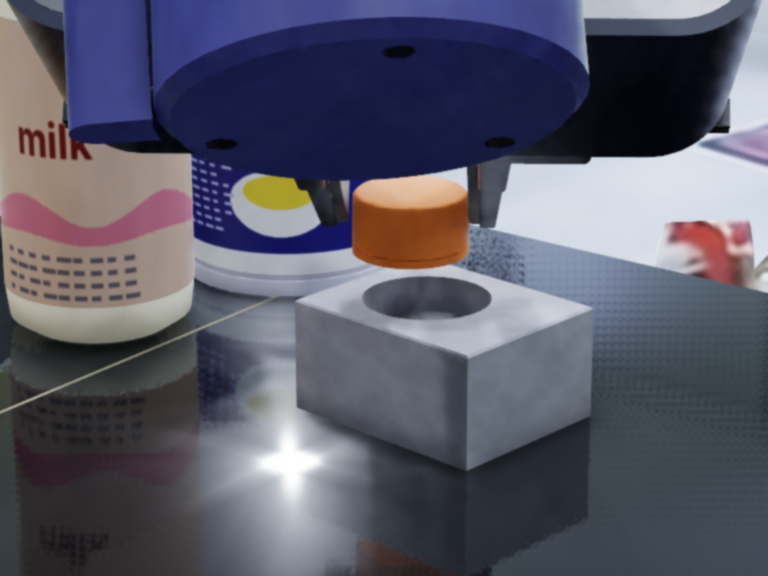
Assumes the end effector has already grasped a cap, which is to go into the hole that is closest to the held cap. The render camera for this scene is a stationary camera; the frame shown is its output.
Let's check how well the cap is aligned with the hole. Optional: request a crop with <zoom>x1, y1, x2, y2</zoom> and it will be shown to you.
<zoom>240, 110, 560, 430</zoom>
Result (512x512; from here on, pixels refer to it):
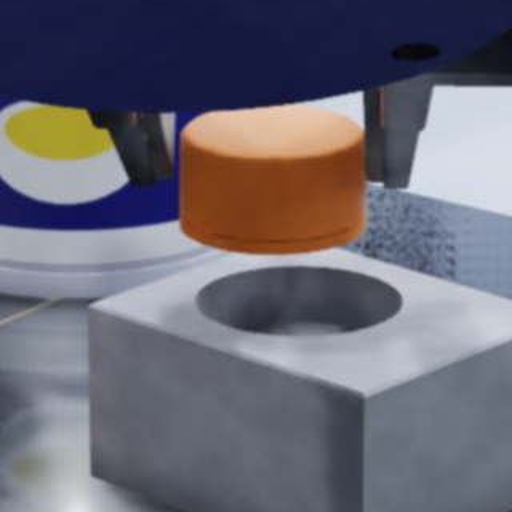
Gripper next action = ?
Shift the cap 4.6 mm right and 2.0 mm closer to the camera. Then slide it straight in.
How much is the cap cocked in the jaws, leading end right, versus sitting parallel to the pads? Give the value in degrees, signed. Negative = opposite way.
-0.4
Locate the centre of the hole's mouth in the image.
[298, 300]
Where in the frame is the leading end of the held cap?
[272, 227]
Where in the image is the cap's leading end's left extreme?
[179, 226]
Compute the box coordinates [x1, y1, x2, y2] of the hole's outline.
[195, 266, 402, 336]
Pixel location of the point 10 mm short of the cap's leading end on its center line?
[272, 172]
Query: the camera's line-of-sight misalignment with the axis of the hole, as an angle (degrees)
70.3
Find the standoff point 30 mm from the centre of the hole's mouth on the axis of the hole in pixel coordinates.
[299, 135]
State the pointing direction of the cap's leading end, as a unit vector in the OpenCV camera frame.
[0.00, 0.94, 0.33]
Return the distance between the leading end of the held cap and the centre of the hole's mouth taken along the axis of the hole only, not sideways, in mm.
12.8
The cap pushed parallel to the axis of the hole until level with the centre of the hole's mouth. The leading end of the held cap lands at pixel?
[272, 296]
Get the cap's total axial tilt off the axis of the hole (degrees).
0.2
